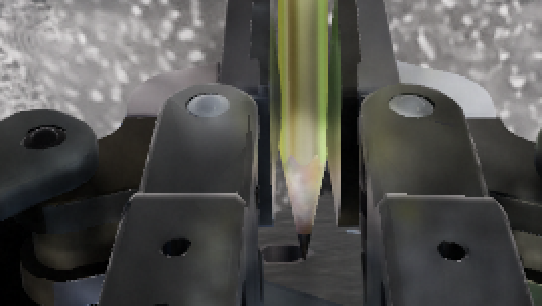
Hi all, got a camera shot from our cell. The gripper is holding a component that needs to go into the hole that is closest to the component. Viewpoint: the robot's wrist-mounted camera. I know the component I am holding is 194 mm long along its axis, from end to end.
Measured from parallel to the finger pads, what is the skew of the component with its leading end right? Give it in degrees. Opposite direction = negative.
0
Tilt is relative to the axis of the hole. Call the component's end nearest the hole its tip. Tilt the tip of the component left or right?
Right
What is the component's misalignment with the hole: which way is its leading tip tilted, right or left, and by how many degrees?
Left, 3 degrees
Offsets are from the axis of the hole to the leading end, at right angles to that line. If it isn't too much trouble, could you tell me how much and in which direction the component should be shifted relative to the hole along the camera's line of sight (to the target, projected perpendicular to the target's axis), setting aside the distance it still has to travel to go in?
3.3 mm away from the camera
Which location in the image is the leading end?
(304, 259)
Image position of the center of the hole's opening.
(281, 253)
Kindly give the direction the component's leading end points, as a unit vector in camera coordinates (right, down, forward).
[0.01, 1.00, 0.07]
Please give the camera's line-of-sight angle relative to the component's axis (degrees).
70°
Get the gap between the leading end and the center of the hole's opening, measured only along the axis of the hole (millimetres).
0.1 mm
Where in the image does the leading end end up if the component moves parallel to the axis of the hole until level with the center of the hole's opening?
(304, 259)
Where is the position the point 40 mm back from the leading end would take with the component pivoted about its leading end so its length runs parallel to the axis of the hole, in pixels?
(288, 10)
